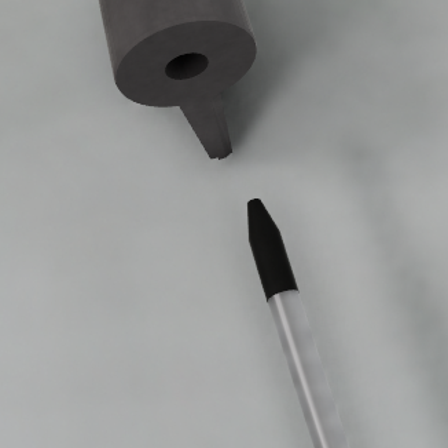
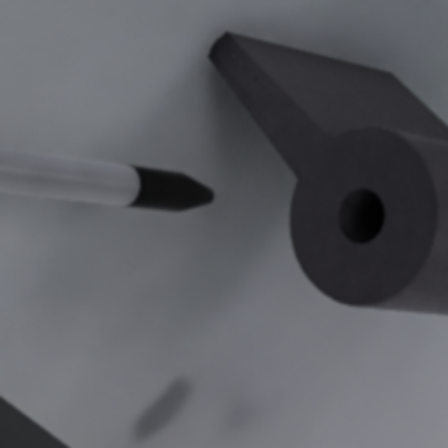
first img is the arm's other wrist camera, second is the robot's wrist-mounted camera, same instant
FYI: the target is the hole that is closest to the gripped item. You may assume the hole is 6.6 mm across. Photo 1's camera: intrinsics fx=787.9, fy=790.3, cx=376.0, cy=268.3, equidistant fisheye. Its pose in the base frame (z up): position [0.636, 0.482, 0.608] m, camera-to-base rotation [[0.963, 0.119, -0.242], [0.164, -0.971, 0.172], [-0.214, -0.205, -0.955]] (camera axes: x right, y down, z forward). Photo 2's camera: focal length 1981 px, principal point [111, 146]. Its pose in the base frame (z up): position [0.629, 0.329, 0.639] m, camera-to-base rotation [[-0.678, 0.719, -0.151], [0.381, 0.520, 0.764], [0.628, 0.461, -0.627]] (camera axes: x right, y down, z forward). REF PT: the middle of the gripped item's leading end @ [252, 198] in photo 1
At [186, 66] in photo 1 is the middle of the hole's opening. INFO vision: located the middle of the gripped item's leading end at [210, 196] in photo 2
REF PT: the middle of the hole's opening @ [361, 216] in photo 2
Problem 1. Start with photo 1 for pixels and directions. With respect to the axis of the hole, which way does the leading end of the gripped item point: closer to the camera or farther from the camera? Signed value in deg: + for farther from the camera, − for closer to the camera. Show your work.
Leading end at [252, 198]
30 mm back along its center line: [317, 402]
If it were straight, that would be at [316, 403]
The difference has a component of 0.5 px closer to the camera
At about 1.03 px/mm, that's 0.5 / 1.03 = 0.5 mm
Its rear end leans asin(0.5 / 30) = 1° that way, so its leading end points farther from the camera
Final answer: 1
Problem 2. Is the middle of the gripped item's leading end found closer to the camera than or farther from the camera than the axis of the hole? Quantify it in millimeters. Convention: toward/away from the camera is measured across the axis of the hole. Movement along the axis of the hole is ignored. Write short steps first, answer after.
Photo 1: leading end at [252, 198], hole at [186, 66]
Photo 2: leading end at [210, 196], hole at [361, 216]
Let g be the gap along the axis, d the offset away from photo 1's camera, and s the offset to the right in photo 1
s ≈ 4.0 mm
In photo 1 it looks 20.3 mm out along the axis: 0.83 g + 0.55 d - 0.01 s = 20.3
In photo 2 it looks 0.3 mm across the axis (down is positive): -0.62 d + 0.79 s = 0.3
Solving: g = 21.4 mm, d = 4.6 mm
Final answer: farther, 4.6 mm
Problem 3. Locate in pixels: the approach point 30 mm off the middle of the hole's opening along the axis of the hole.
[238, 252]
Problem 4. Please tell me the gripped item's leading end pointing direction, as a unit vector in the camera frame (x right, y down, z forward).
[-0.32, -0.90, 0.28]
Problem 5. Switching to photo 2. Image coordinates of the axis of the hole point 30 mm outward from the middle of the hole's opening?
[203, 192]
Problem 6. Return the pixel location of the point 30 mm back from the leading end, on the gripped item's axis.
[28, 172]
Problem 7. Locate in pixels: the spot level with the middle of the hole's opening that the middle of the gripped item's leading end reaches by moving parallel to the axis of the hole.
[320, 212]
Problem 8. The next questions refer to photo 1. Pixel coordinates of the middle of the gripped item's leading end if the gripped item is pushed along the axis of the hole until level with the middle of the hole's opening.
[216, 75]
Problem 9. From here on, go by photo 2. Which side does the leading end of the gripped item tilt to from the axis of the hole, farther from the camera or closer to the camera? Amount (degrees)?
farther, 1°
